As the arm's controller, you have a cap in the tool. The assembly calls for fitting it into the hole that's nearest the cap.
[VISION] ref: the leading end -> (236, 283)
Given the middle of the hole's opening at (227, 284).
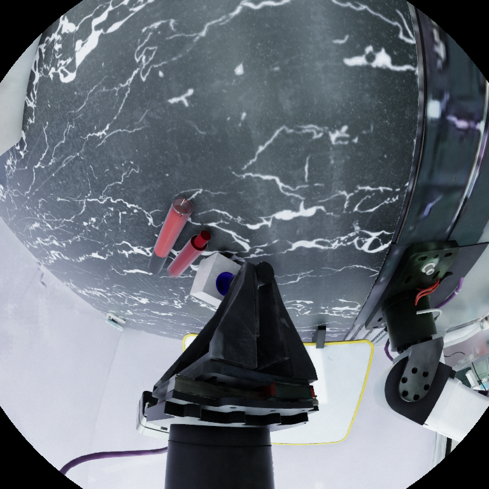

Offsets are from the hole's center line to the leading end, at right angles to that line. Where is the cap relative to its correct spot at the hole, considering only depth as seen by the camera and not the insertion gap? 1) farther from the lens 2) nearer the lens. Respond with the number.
1
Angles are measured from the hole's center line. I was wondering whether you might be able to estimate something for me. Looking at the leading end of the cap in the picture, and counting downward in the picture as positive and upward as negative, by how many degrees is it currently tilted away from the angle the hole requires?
+4°
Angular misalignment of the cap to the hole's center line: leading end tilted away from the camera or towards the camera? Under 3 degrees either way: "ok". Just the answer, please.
ok
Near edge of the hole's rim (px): (217, 286)
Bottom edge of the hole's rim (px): (229, 294)
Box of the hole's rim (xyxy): [217, 273, 236, 295]
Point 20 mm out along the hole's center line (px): (240, 280)
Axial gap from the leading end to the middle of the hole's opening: 1.0 mm
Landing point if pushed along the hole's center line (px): (235, 283)
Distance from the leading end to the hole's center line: 8.3 mm
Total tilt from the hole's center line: 4 degrees
